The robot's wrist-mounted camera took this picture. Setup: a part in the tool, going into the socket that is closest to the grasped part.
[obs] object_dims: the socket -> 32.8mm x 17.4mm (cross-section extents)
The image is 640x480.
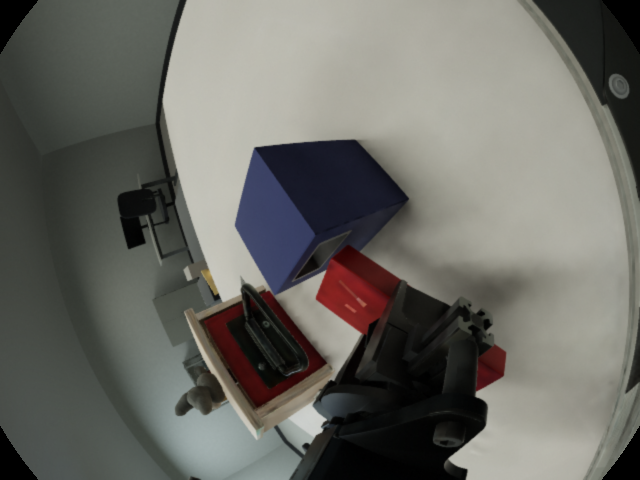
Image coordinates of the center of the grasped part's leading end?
(329, 272)
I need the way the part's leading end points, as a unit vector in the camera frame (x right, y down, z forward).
[-0.78, -0.55, 0.31]
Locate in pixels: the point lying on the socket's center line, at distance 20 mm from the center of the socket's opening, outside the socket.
(344, 293)
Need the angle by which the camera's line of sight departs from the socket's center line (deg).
77 deg
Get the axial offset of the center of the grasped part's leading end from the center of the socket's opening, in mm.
7.7 mm
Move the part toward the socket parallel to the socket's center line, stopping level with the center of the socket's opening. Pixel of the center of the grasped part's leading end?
(320, 258)
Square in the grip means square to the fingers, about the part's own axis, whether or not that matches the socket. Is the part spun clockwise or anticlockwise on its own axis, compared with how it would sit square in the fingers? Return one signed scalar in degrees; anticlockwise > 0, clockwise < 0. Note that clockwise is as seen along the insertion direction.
2
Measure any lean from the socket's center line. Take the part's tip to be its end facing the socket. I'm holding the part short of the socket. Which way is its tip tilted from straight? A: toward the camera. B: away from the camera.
B
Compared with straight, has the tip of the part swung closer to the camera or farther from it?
farther
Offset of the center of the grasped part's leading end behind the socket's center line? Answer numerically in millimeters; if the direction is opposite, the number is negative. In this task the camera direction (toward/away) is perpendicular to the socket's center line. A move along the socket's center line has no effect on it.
2.6
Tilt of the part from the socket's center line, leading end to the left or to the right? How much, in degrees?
left, 19 deg
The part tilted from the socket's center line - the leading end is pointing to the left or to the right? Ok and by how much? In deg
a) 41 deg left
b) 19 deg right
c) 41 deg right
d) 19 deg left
d
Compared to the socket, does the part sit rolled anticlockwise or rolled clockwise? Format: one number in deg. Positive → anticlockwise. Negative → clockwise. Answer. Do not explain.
-4
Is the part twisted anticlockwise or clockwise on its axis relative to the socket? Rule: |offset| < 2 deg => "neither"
clockwise
